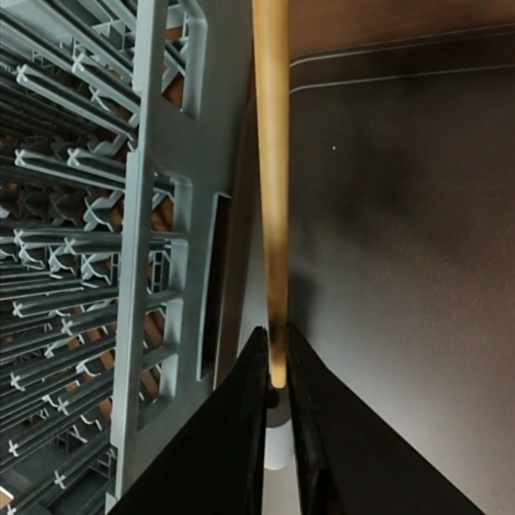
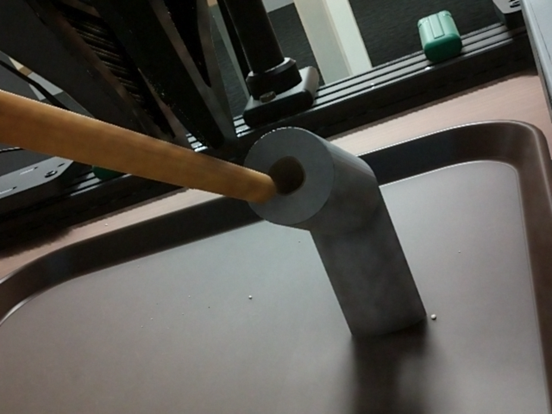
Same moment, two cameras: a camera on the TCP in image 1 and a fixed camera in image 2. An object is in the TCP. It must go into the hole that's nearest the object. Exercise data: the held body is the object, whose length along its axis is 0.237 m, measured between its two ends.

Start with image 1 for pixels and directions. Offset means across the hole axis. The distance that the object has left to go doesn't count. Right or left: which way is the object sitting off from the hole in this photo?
right
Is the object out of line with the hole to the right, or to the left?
right
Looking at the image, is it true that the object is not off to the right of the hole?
No
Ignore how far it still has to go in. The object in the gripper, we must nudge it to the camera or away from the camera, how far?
To the camera, 2 mm.
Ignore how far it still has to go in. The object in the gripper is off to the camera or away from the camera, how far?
Away from the camera, 2 mm.
